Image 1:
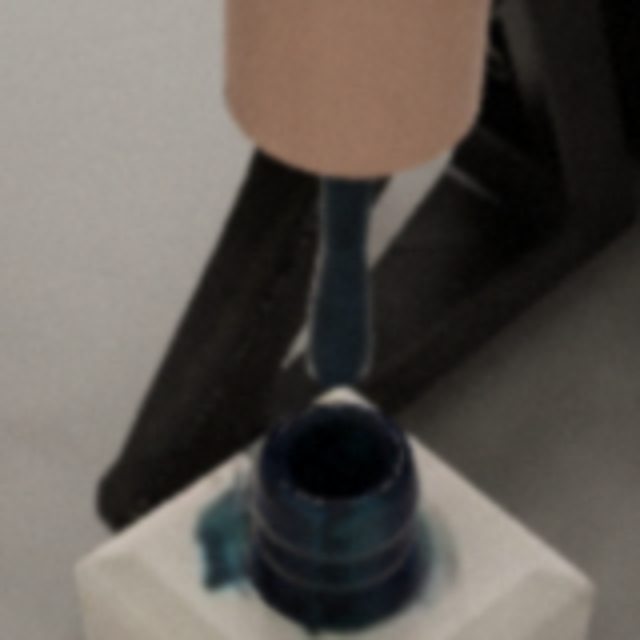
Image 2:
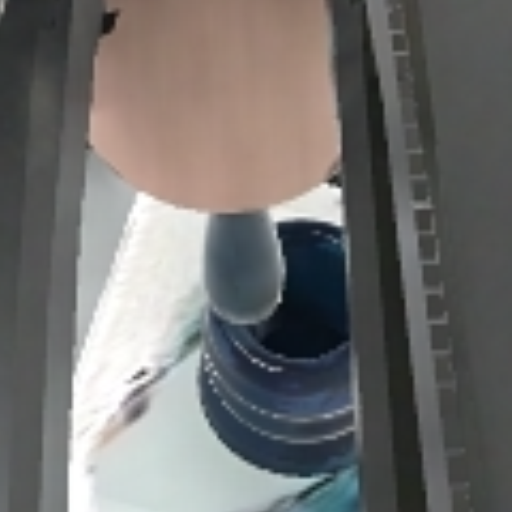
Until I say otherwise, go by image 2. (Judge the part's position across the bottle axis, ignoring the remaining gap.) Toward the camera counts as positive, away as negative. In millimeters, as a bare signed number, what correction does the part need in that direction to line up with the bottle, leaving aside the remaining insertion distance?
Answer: -1.8
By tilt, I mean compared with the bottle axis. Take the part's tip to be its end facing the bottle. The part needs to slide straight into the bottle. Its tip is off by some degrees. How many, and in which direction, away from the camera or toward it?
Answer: 2 degrees, toward the camera.
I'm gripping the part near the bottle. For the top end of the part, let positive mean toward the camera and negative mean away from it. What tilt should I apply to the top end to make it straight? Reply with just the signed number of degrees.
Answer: 2
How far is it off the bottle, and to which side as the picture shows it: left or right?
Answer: 3.4 mm to the left
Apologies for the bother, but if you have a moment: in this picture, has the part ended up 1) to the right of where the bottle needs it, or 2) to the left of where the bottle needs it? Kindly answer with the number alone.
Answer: 2
